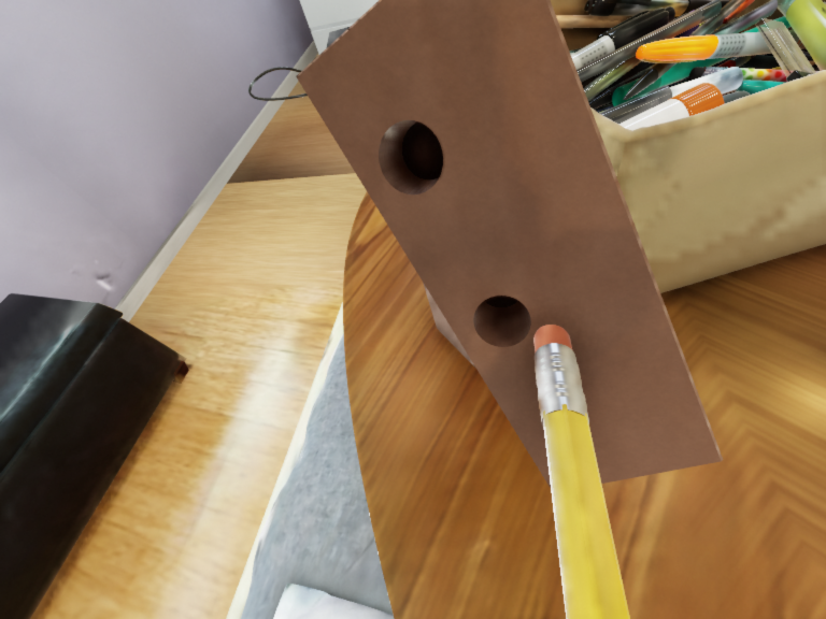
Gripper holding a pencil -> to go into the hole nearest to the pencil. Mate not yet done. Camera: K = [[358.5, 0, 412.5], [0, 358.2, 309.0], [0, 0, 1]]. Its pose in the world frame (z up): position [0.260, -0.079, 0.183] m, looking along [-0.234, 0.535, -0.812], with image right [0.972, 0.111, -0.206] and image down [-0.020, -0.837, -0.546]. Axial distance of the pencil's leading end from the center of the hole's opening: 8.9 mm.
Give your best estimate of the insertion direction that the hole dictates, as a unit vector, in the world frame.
[0.00, 0.87, -0.49]

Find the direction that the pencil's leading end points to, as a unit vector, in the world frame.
[0.00, 0.98, -0.21]

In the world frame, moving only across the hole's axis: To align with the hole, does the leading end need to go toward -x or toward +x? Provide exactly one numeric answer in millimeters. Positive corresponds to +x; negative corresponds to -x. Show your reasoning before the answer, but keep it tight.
Move to the right ≈ -9.5 mm, along [0.99, 0.06, 0.11]
Move further from the camera ≈ 0.9 mm, along [0.13, -0.49, -0.86]
x: -9.5 × 0.99 + 0.9 × 0.13 = -9.3 mm
Answer: -9.3

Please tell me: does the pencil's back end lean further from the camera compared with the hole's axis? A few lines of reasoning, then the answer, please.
Leading end at (550, 334)
30 mm back along its center line: (576, 495)
If it were straight, that would be at (582, 458)
The difference has a component of 46.1 px further from the camera
At about 5.18 px/mm, that's 46.1 / 5.18 = 8.9 mm
Its back end leans asin(8.9 / 30) = 17° that way, so its leading end points nearer to the camera
Answer: Yes

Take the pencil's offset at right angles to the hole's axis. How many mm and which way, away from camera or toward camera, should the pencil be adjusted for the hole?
0.9 mm away from the camera.

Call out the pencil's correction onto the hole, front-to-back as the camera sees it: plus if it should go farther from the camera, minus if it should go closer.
+0.9 mm

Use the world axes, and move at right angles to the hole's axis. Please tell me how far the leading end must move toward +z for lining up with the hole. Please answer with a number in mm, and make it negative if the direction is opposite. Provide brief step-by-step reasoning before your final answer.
Move to the right ≈ -9.5 mm, along [0.99, 0.06, 0.11]
Move further from the camera ≈ 0.9 mm, along [0.13, -0.49, -0.86]
z: -9.5 × 0.11 + 0.9 × -0.86 = -1.8 mm
Answer: -1.8

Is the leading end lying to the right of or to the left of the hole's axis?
Right

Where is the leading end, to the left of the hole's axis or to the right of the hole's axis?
Right

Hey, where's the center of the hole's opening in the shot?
(501, 322)

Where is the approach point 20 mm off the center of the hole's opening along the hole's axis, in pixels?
(503, 376)

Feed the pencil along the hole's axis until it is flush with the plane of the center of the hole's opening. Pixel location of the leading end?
(545, 313)
